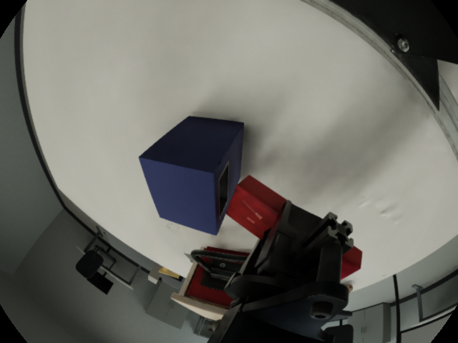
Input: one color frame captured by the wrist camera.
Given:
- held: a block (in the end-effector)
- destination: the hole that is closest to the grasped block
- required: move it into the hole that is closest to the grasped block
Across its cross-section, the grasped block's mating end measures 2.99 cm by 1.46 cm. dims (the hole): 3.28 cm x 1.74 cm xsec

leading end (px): (236, 194)
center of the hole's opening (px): (224, 191)
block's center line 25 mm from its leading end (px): (267, 217)
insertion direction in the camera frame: [-0.96, -0.20, 0.22]
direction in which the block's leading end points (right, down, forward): [-0.78, -0.55, 0.31]
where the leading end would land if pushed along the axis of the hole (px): (224, 191)
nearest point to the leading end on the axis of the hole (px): (235, 194)
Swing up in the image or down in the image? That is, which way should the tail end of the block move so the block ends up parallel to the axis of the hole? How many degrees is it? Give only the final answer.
23° up
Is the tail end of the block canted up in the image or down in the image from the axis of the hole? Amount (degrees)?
23° down
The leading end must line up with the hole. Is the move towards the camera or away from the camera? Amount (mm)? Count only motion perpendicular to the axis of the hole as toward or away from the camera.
Unclear from this view: somewhere between 9.0 mm towards and 3.0 mm away. I'd look again from closer, or from another side.
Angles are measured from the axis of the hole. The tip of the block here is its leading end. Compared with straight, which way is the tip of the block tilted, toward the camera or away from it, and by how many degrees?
Away from the camera, 4°
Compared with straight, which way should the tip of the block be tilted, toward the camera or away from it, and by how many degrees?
Toward the camera, 4°
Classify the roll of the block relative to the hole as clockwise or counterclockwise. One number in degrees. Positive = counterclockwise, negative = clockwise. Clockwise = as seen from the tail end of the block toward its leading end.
-5
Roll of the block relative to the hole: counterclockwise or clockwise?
clockwise
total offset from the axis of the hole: 2.6 mm
